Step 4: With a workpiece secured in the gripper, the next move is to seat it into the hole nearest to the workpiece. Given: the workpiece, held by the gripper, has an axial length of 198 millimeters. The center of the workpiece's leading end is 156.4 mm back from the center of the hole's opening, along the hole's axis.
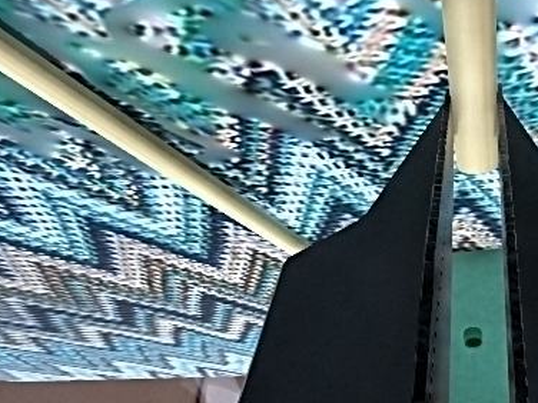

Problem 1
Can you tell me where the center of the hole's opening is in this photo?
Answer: (472, 337)
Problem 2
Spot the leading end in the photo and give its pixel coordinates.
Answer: (477, 163)
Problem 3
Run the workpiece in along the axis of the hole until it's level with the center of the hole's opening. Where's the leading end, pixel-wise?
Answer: (482, 354)
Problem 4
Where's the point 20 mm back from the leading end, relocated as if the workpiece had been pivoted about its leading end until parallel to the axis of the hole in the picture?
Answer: (475, 85)
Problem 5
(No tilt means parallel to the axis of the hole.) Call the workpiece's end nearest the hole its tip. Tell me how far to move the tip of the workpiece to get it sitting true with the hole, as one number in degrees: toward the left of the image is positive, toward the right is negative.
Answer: 2°
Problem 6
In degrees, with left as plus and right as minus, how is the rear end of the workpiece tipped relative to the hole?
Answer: +2°
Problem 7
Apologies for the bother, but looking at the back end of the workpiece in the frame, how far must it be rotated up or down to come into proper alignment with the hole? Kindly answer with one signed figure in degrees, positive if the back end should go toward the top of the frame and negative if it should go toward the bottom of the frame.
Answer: -16°
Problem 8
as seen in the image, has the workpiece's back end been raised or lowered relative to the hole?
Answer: it's been raised.
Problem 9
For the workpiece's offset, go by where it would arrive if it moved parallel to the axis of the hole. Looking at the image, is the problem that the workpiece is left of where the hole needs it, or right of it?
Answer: It's right of it.
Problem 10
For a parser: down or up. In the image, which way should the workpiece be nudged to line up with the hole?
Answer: up
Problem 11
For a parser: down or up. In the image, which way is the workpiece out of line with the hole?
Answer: down
